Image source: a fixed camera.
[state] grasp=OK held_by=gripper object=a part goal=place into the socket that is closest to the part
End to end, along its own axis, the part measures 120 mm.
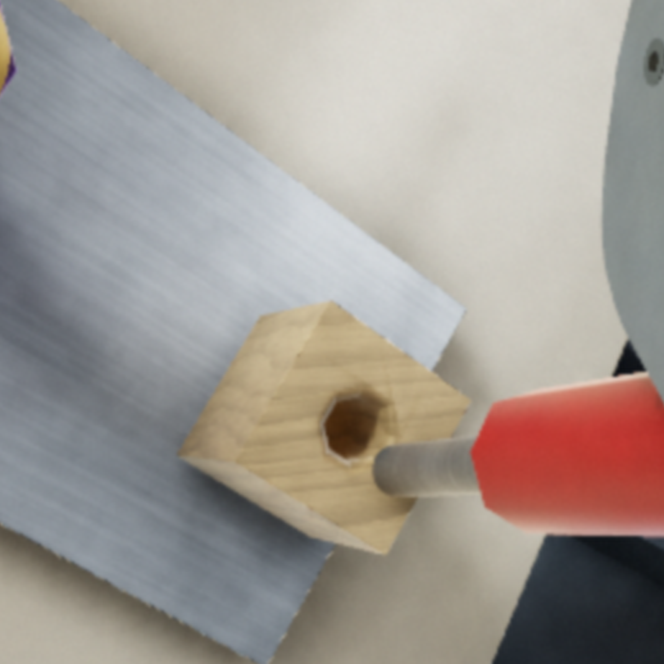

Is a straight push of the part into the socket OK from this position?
No. Tilt the part's tail end 4.3 deg down in the image, pivoting on its leading end. Move the part 0.63 cm up in the image and 0.63 cm towards the camera. Then push it straight in.
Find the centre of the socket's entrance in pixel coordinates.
(359, 429)
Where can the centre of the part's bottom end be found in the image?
(394, 471)
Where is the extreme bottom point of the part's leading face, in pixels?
(393, 497)
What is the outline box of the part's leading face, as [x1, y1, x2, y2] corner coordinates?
[370, 444, 417, 497]
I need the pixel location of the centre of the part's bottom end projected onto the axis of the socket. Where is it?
(360, 429)
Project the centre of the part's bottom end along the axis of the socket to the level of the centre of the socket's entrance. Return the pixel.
(392, 470)
